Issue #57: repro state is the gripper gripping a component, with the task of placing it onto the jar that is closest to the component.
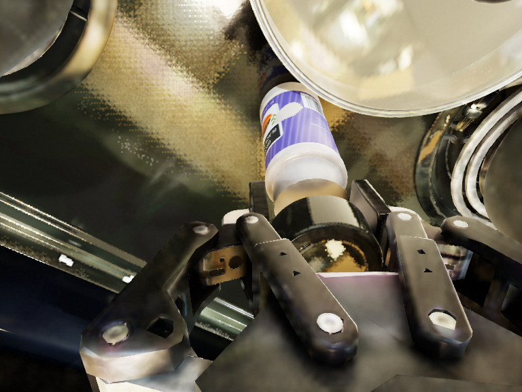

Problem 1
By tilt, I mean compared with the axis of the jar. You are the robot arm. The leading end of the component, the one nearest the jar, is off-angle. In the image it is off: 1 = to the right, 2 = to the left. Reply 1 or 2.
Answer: 2
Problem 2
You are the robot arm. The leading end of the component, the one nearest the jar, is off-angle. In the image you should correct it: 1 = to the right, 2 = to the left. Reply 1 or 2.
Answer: 1
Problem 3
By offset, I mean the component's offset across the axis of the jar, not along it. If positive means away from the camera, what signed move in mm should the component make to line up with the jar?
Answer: +6.5 mm
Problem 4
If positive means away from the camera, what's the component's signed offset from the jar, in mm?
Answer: -6.5 mm
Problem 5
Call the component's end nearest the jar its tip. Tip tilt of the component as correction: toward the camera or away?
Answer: As correction, the tip should be tilted 11.1° toward the camera.
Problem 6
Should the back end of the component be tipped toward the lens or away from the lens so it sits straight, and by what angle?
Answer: Away from the lens, 11.1°
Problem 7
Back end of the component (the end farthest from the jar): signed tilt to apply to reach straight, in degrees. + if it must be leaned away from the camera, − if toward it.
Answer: 11.1°
